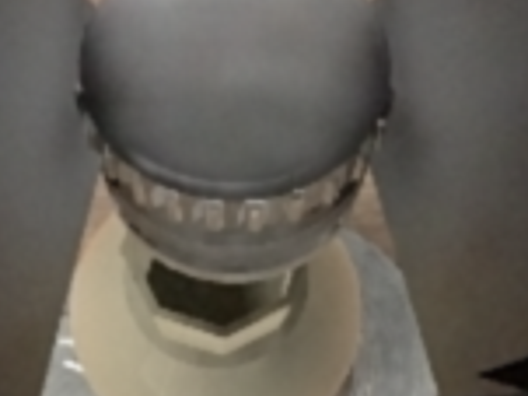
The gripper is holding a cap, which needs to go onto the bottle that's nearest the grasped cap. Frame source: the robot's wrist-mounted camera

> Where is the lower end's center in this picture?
[234, 164]
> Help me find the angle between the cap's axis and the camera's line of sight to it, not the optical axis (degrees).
24°
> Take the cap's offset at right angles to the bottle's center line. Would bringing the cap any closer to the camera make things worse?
No
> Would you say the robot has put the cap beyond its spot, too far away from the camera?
Yes
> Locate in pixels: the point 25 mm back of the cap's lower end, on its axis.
[234, 68]
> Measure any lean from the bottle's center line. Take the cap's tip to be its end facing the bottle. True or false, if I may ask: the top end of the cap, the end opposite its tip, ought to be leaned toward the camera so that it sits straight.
True
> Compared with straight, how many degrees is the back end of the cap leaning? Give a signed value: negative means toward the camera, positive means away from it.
+5°
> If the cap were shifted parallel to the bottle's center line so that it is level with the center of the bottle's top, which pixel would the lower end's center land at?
[233, 195]
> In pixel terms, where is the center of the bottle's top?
[217, 243]
